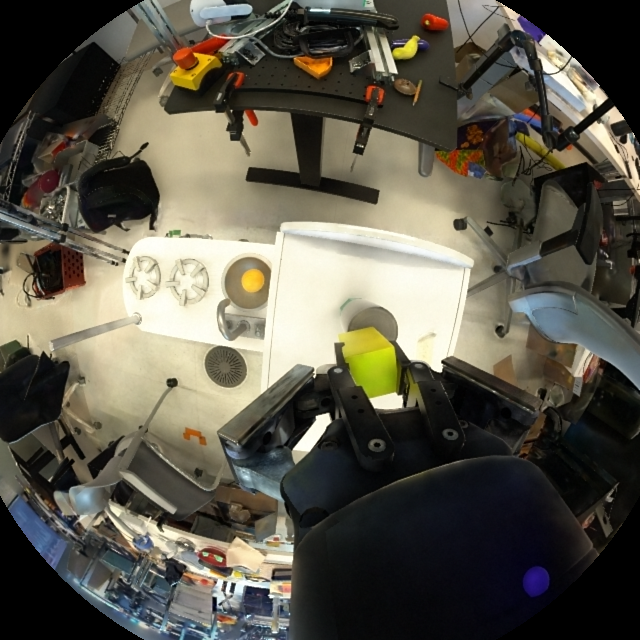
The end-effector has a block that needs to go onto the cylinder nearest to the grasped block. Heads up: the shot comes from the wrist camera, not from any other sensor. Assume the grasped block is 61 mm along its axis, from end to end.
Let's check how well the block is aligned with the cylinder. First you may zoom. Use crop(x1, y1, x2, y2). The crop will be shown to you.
crop(280, 310, 410, 440)
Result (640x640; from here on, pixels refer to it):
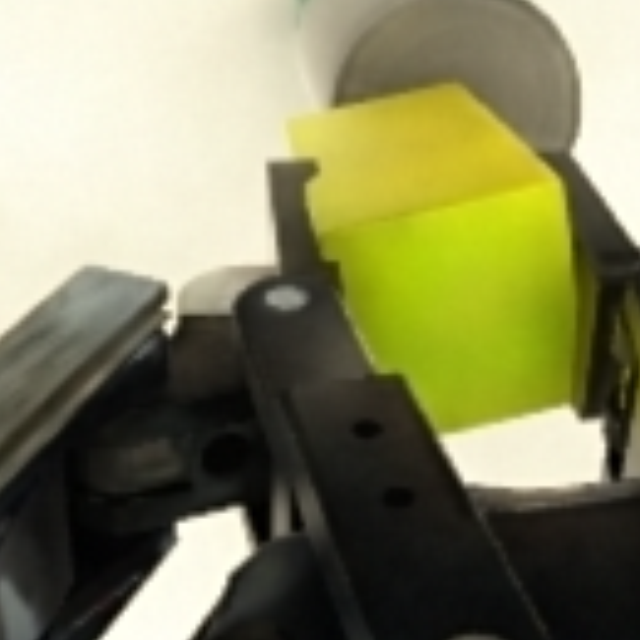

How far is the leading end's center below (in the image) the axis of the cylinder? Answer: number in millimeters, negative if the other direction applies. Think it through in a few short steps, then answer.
Leading end at (387, 185), cylinder at (461, 115)
Gap along the axis ≈ 3.5 mm
Pushed straight on, it lands at (383, 179)
Its miss has a component of 62.8 px toward the bottom of the picture
Scale that way ≈ 5.78 px/mm
Offset = 62.8 / 5.78 = 10.9 mm
Final answer: 10.9

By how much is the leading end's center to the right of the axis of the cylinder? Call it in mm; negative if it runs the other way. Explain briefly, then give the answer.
Leading end at (387, 185), cylinder at (461, 115)
Gap along the axis ≈ 3.5 mm
Pushed straight on, it lands at (383, 179)
Its miss has a component of 74.8 px left
Scale that way ≈ 5.85 px/mm
Offset = 74.8 / 5.85 = 12.8 mm
Final answer: -12.8

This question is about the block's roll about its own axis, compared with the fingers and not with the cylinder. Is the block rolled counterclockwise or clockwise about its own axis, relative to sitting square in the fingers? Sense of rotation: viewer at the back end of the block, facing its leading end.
Counterclockwise

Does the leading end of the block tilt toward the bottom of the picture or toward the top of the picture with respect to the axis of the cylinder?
Down

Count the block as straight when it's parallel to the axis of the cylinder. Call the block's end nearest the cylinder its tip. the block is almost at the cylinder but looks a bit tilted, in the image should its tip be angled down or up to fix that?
its tip should be angled up.

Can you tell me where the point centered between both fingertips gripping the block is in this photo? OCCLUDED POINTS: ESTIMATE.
(417, 219)

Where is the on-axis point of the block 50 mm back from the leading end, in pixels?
(445, 291)

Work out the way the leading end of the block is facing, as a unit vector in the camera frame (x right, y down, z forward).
[0.00, -0.16, 0.99]

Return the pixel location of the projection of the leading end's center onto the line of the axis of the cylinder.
(466, 120)

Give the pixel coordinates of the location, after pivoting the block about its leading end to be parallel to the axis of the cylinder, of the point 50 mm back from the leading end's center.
(453, 304)
